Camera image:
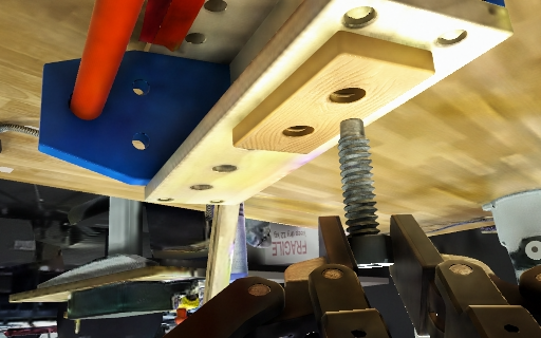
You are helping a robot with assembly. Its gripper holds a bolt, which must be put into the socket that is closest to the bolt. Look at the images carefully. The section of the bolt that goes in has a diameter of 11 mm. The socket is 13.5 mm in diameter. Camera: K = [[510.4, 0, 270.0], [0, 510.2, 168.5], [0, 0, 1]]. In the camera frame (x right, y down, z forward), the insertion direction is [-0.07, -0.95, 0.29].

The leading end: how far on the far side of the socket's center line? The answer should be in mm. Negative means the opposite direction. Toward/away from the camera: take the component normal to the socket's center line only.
-2.1
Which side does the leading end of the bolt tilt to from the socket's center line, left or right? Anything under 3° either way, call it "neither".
neither
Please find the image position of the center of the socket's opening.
[347, 96]
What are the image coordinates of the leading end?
[351, 121]
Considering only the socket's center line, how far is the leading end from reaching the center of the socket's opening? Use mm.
10.9 mm
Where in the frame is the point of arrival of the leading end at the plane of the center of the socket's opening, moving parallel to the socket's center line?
[347, 93]
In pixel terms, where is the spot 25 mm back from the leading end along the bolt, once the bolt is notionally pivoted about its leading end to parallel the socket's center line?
[360, 189]
